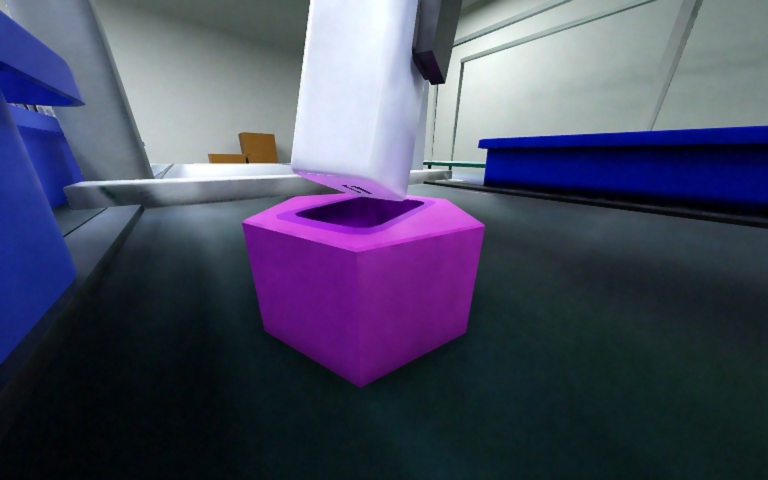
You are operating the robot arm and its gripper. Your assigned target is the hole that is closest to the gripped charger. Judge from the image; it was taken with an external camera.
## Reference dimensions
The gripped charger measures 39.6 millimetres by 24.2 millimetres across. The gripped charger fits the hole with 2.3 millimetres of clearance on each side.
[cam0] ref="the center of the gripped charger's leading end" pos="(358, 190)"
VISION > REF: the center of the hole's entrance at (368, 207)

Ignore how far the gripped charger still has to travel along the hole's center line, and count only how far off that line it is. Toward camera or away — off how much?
4.8 mm toward the camera.
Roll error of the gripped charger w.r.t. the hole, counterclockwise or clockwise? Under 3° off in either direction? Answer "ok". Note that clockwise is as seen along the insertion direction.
Counterclockwise
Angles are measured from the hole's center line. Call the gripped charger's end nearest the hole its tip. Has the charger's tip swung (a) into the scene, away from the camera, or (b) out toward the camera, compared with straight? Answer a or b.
b
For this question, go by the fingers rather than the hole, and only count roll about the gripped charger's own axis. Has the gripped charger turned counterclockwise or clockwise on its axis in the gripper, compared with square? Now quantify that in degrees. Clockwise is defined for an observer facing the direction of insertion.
Counterclockwise, 8°
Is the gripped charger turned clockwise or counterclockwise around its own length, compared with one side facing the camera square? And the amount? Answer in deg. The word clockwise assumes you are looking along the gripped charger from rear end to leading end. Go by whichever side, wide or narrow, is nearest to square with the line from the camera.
Clockwise, 25°
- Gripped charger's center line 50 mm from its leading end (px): (383, 20)
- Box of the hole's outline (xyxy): [286, 194, 429, 230]
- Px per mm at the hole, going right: 2.9
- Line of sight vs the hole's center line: 78°
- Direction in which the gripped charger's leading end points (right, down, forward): [-0.16, 0.98, 0.08]
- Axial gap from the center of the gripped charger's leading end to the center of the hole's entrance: 6.4 mm
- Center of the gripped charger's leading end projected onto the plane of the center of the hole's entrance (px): (359, 210)
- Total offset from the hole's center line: 5.7 mm
